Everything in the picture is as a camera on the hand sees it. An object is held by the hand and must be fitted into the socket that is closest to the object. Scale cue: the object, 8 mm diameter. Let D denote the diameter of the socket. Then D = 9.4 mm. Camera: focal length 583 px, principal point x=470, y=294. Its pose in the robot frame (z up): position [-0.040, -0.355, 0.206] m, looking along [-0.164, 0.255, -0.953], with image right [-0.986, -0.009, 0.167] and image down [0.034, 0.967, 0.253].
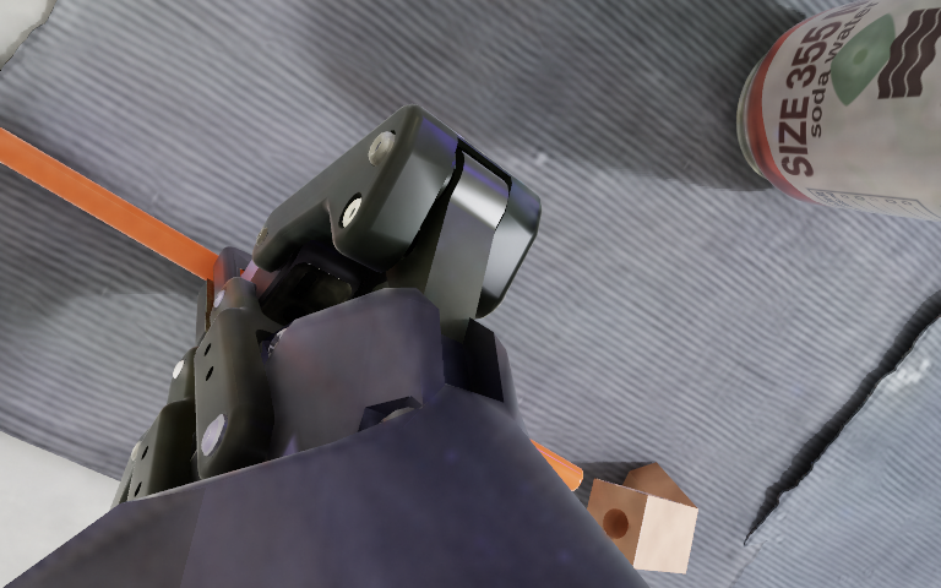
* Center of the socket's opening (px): x=615, y=523
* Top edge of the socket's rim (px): x=617, y=508
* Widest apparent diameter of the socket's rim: 30 px
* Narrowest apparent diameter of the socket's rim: 25 px
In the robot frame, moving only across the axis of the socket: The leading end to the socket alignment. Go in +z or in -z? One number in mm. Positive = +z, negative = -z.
11.2
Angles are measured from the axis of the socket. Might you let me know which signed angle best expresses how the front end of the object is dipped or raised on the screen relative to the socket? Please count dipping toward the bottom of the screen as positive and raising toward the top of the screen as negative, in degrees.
+15°
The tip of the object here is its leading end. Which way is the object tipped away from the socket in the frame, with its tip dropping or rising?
dropping
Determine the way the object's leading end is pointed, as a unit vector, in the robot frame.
[-0.83, 0.55, 0.09]
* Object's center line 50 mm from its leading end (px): x=449, y=405
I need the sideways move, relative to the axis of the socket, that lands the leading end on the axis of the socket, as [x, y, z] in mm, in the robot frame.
[-1.5, 7.0, 11.2]
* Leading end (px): x=575, y=479
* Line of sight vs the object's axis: 62°
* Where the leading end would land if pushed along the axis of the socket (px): x=599, y=486
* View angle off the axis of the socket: 30°
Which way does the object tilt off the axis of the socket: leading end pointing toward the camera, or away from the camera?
Toward
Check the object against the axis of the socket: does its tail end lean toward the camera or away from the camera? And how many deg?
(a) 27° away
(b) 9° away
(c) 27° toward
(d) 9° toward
a
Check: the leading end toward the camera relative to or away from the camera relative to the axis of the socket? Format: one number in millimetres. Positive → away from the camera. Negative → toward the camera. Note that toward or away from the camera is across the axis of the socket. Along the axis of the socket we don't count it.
7.9
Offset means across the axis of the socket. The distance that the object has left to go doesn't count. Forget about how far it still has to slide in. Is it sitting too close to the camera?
No
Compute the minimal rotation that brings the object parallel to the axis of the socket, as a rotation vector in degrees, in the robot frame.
[-17, -25, 0]
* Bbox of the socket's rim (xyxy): [603, 508, 628, 538]
